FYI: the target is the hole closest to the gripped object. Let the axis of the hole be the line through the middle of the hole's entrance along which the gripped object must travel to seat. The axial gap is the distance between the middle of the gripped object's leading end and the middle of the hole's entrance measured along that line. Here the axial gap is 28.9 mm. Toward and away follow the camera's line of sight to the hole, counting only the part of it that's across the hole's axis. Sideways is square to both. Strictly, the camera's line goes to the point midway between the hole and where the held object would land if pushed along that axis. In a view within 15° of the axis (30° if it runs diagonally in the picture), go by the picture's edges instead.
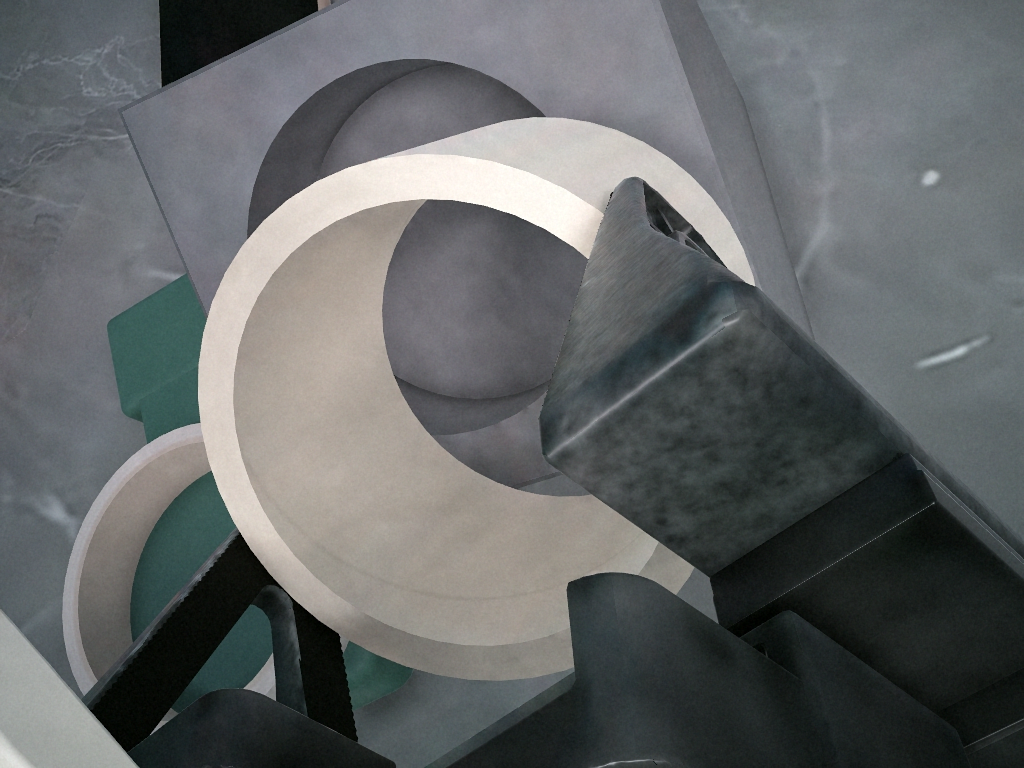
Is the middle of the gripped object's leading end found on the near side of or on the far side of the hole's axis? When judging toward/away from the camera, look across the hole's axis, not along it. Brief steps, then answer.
Leading end at [547, 331], hole at [417, 254]
Gap along the axis ≈ 28.9 mm
Pushed straight in, it lands at [579, 305]
Its miss has a component of 119.1 px to the near side
Scale that way ≈ 4.36 px/mm
Offset = 119.1 / 4.36 = 27.3 mm
So: Near side
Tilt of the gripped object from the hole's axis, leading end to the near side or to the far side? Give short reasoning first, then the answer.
If it were straight, the gripped object would be seen about 18° from end-on
It's seen about 21° from end-on
Its back end leans 21 - 18 = 3° to the far side, so its leading end points to the near side
So: Near side
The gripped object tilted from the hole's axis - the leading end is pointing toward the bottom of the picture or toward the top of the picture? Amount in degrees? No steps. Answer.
Up, 3 degrees
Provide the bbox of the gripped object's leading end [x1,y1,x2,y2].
[355, 117, 761, 524]
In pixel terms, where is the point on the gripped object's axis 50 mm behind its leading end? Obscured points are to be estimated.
[463, 416]
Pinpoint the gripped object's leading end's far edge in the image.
[382, 413]
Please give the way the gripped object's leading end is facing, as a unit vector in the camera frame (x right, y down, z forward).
[0.28, -0.30, 0.91]
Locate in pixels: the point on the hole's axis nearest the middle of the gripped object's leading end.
[367, 273]
